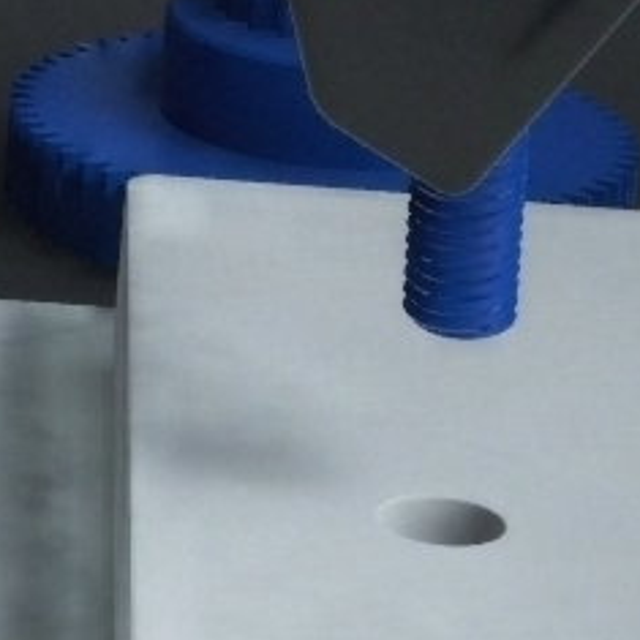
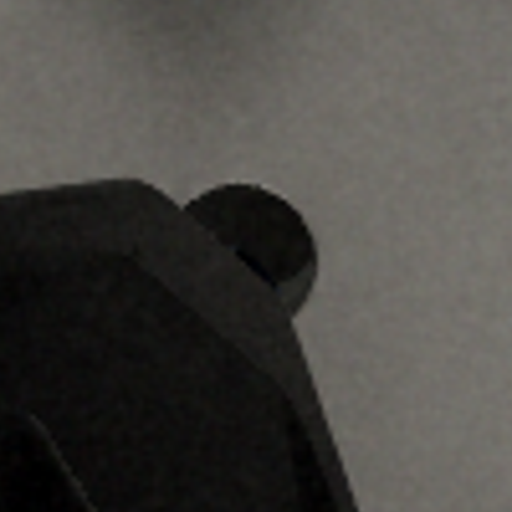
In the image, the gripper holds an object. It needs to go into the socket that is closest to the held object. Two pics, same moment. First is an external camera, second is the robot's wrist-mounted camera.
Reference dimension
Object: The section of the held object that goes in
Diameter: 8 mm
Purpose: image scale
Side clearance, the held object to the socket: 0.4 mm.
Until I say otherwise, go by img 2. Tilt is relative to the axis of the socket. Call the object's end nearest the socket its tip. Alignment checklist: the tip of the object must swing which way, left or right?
left

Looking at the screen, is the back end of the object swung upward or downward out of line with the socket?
downward
